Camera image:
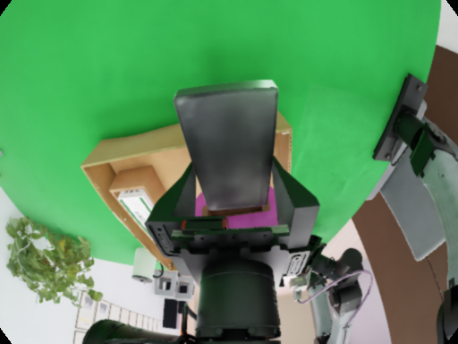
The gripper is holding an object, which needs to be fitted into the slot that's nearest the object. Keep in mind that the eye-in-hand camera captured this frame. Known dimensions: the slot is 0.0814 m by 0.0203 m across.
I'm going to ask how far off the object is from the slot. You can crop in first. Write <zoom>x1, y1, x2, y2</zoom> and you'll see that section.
<zoom>70, 60, 270, 260</zoom>
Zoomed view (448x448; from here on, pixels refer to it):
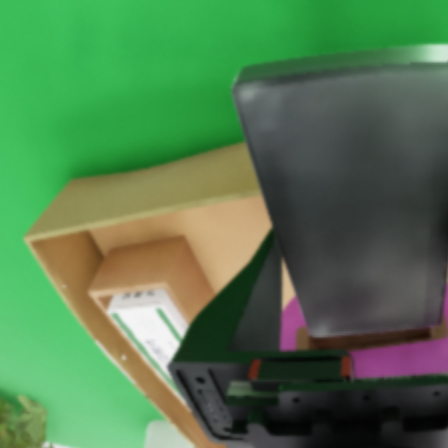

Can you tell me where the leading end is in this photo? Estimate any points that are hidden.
(375, 321)

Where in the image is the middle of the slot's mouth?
(370, 333)

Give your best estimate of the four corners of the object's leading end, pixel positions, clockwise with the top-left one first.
(311, 314), (436, 303), (440, 327), (311, 339)

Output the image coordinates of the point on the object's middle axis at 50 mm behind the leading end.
(369, 269)

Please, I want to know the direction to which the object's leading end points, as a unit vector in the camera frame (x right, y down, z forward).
[0.09, 0.65, 0.75]

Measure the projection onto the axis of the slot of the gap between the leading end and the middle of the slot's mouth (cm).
1.8 cm

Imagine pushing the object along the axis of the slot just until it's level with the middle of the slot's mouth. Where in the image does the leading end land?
(378, 339)

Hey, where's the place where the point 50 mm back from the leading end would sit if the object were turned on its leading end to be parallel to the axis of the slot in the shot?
(364, 262)

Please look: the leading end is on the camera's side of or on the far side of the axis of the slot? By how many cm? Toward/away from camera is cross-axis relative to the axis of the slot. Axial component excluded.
camera's side, 0.6 cm

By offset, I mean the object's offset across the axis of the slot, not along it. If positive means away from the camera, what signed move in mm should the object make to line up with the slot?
+6 mm

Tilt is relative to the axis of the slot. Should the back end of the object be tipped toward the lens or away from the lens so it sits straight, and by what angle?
Away from the lens, 7°

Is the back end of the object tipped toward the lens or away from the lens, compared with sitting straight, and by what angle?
Toward the lens, 7°

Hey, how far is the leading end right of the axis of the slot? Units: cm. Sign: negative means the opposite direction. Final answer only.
0.4

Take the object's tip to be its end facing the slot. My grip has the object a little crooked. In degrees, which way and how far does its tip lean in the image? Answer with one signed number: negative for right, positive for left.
2°

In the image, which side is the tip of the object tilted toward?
Left
